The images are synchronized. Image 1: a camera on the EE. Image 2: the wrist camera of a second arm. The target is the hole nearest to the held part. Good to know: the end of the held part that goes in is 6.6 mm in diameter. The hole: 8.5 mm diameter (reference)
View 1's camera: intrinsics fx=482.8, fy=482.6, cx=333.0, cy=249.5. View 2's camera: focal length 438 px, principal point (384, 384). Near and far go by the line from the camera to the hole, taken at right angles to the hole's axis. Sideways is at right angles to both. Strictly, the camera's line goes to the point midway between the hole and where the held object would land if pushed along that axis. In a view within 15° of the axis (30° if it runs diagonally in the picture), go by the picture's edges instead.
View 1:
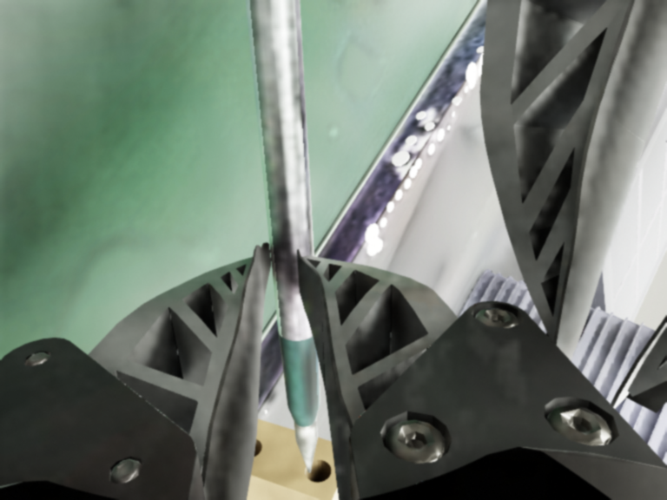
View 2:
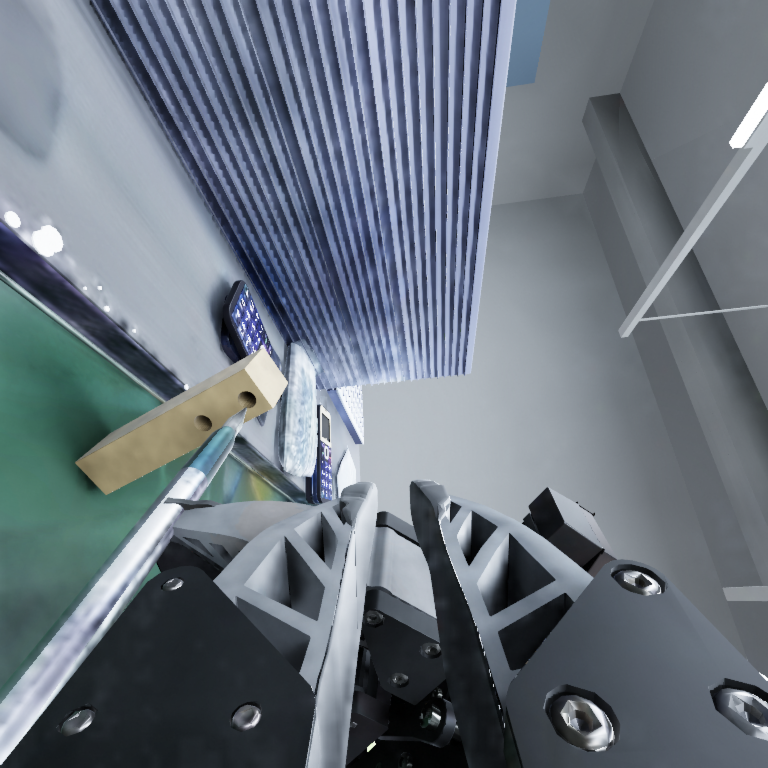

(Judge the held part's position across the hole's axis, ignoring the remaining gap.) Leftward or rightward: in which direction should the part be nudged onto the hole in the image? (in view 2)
Leftward

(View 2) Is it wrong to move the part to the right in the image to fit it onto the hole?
Yes

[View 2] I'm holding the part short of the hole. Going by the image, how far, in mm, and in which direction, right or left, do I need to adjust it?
1.9 mm, left

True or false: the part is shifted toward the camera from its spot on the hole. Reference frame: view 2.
False

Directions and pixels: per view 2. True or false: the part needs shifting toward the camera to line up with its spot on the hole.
True
